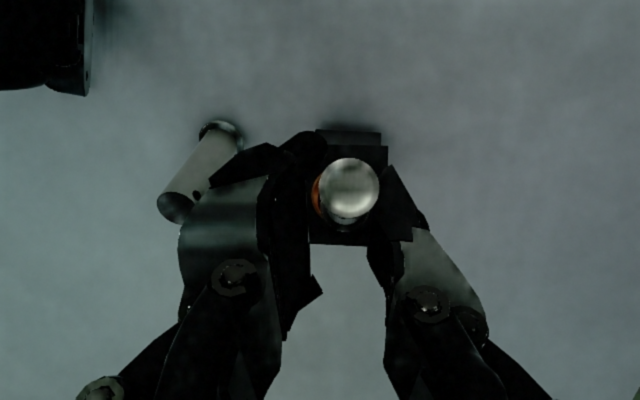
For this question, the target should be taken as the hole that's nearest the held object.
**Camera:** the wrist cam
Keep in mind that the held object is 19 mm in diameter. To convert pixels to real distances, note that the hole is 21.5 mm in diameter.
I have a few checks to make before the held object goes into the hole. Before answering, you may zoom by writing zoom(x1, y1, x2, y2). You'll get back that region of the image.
zoom(290, 150, 430, 290)
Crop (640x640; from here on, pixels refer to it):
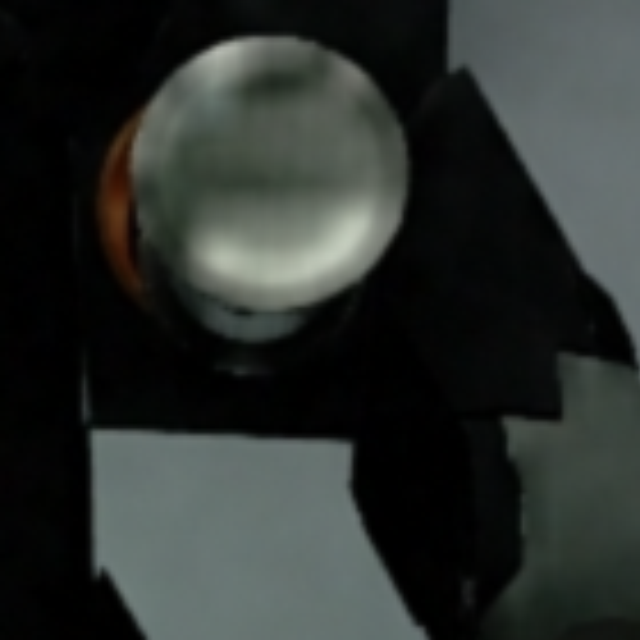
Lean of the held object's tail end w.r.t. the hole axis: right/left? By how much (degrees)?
1 degree right
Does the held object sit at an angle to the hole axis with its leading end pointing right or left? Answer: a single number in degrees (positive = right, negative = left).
-1
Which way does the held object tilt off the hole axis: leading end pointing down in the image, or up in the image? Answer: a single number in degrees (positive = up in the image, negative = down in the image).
0
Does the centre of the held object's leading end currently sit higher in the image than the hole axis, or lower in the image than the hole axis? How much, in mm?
4.8 mm lower
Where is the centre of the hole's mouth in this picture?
(232, 206)
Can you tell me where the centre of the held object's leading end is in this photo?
(252, 259)
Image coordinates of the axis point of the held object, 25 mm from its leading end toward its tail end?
(257, 235)
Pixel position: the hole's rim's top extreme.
(232, 82)
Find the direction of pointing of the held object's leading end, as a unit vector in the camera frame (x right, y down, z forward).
[0.05, 0.09, 1.00]
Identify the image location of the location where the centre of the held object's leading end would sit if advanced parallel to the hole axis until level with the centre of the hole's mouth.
(252, 262)
